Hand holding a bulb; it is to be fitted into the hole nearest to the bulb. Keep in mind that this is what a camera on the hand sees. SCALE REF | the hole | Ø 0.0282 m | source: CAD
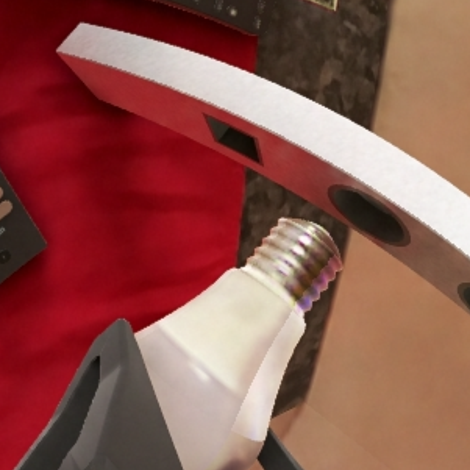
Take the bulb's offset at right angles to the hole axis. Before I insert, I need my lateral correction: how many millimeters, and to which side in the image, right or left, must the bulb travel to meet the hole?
10 mm, right
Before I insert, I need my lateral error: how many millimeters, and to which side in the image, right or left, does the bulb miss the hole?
10 mm, left
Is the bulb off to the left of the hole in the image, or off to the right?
It's off to the left.
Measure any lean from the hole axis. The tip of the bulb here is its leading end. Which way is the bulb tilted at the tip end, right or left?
Right
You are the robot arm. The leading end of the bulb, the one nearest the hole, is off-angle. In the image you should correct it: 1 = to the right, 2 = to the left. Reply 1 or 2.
2
